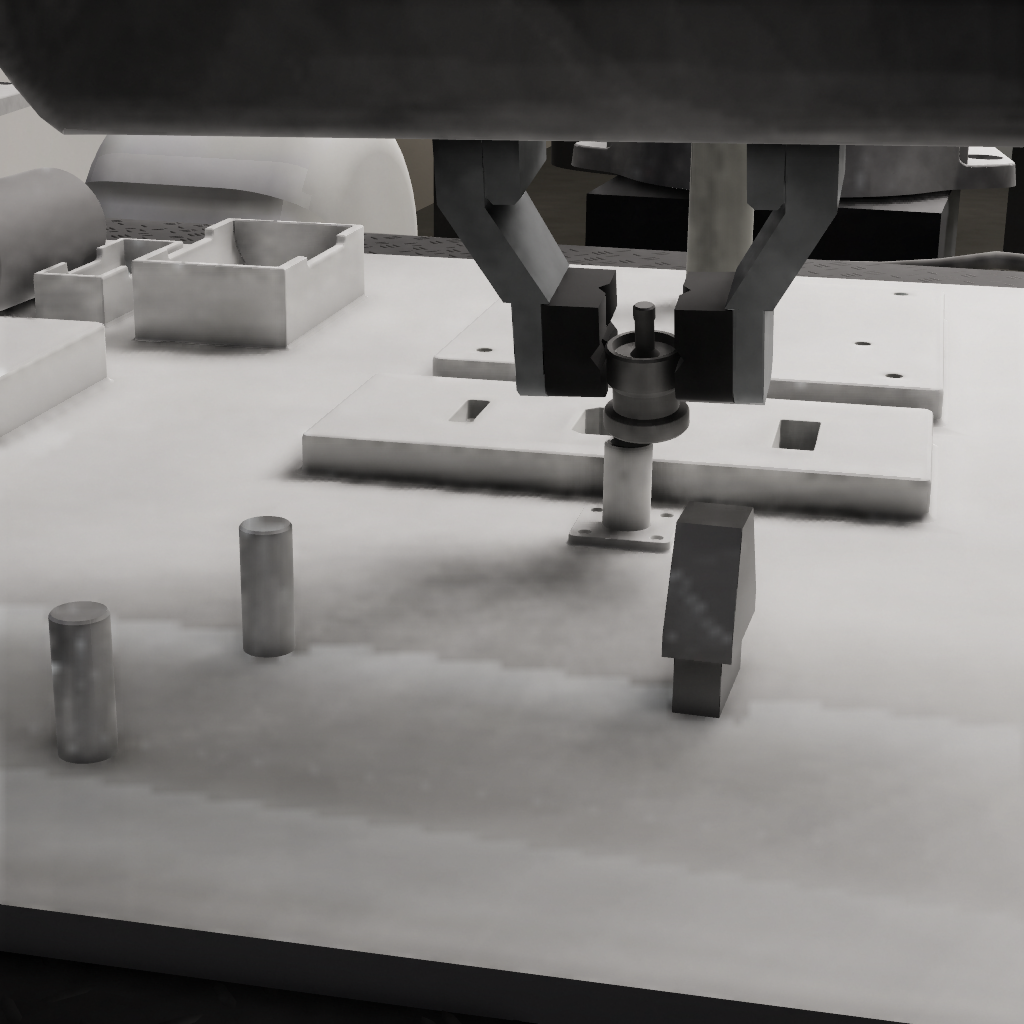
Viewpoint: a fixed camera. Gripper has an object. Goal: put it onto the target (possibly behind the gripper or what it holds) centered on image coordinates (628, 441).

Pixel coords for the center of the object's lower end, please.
[646, 425]
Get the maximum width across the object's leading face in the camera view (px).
86 px
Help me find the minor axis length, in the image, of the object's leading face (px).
38 px
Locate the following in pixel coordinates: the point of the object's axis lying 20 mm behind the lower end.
[644, 316]
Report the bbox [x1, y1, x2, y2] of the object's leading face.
[603, 407, 689, 444]
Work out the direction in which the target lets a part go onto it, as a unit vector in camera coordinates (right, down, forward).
[-0.01, 0.95, 0.31]
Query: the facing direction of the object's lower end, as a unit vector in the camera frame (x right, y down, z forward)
[0.05, 0.88, 0.48]
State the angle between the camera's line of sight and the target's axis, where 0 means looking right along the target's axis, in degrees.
74°
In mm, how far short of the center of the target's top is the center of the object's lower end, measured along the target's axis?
3 mm
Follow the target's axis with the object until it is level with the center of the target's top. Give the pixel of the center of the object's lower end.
[645, 442]
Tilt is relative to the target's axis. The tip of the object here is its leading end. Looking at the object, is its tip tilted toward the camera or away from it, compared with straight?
away
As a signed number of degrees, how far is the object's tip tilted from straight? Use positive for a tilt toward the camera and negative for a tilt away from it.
-11°
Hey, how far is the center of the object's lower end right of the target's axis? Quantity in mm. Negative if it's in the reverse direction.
3
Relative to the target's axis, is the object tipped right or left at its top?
left
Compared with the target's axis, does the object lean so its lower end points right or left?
right
